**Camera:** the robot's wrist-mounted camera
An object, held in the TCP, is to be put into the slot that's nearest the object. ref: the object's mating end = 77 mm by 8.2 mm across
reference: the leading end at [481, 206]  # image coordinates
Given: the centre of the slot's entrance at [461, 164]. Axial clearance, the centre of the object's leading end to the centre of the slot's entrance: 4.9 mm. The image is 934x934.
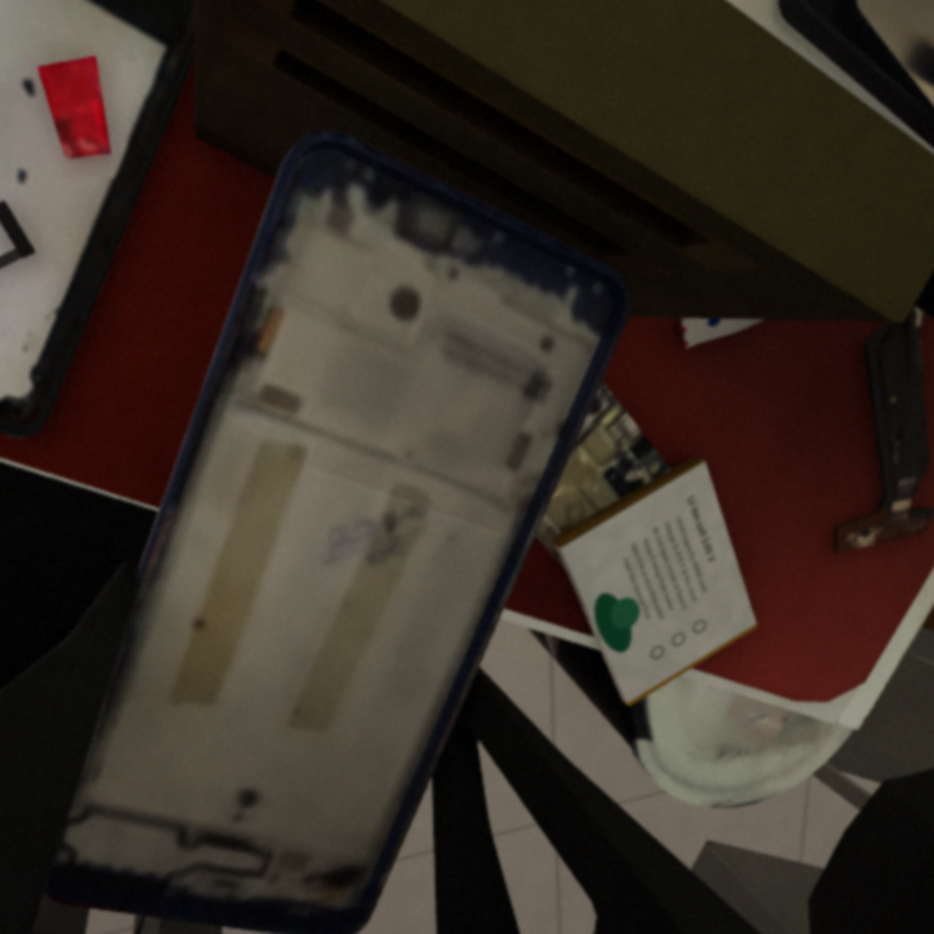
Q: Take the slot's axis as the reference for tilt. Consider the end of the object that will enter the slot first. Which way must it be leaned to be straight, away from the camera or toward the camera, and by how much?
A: Toward the camera, 2°

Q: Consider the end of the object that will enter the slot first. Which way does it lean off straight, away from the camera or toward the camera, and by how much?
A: Away from the camera, 2°

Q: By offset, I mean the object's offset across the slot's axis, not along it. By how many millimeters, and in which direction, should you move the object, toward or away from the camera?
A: 2.1 mm toward the camera

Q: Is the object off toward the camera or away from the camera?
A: away from the camera

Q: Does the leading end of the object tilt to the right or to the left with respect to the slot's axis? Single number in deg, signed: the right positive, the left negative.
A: -3

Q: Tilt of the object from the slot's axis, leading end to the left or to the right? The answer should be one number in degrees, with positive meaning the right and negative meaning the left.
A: -3

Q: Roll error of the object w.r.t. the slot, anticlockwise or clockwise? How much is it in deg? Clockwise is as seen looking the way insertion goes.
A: 1 degree clockwise

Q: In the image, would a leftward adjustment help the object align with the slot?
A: Yes

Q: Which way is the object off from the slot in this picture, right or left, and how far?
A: Right, 6.8 mm

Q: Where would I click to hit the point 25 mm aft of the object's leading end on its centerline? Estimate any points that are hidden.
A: [432, 328]

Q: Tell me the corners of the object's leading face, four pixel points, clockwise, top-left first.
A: [325, 117], [633, 274], [607, 278], [315, 132]

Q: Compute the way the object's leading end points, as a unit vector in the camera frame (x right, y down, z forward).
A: [0.36, -0.93, -0.12]

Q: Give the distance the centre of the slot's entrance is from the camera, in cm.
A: 14.1 cm

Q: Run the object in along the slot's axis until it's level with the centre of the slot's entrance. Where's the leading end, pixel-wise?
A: [492, 181]

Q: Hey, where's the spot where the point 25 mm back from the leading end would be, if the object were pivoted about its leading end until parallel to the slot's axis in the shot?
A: [425, 326]
